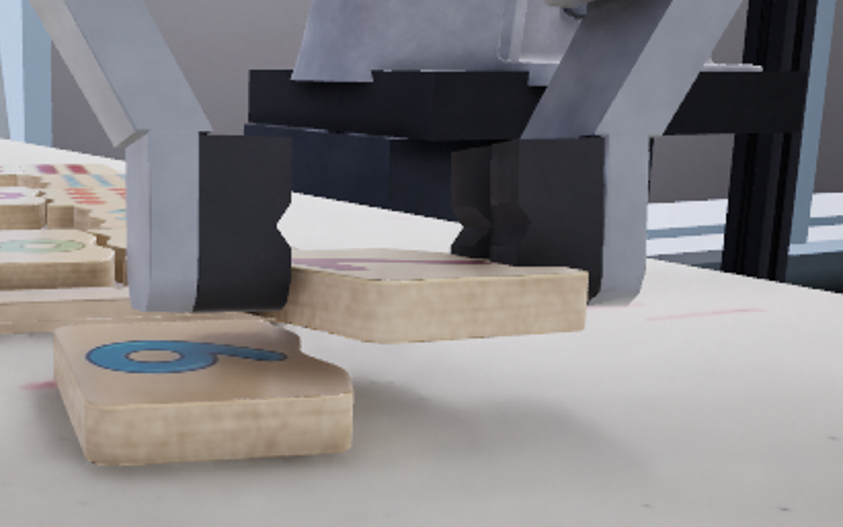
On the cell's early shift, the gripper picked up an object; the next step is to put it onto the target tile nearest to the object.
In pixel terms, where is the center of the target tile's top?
x=195, y=355
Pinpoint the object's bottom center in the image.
x=389, y=315
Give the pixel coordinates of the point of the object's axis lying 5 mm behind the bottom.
x=390, y=269
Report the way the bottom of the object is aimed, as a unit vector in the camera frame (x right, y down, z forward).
[-0.01, 0.99, 0.13]
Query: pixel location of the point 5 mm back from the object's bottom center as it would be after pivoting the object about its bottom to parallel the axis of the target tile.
x=391, y=269
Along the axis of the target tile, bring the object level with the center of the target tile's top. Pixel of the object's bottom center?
x=387, y=352
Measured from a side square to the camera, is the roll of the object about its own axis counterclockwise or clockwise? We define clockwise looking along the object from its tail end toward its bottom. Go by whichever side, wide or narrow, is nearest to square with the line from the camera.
Counterclockwise
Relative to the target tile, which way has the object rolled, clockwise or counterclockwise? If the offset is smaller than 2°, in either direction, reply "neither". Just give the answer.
Counterclockwise
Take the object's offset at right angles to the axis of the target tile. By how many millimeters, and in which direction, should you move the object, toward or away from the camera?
4.1 mm toward the camera
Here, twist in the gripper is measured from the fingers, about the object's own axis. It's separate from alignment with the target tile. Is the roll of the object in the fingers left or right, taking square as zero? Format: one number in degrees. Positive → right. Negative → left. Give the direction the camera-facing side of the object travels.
16
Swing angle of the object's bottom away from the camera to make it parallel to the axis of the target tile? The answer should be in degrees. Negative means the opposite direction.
5
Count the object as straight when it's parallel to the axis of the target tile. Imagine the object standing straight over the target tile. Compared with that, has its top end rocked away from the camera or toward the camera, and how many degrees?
Away from the camera, 5 degrees.
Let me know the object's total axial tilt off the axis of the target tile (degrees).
5°
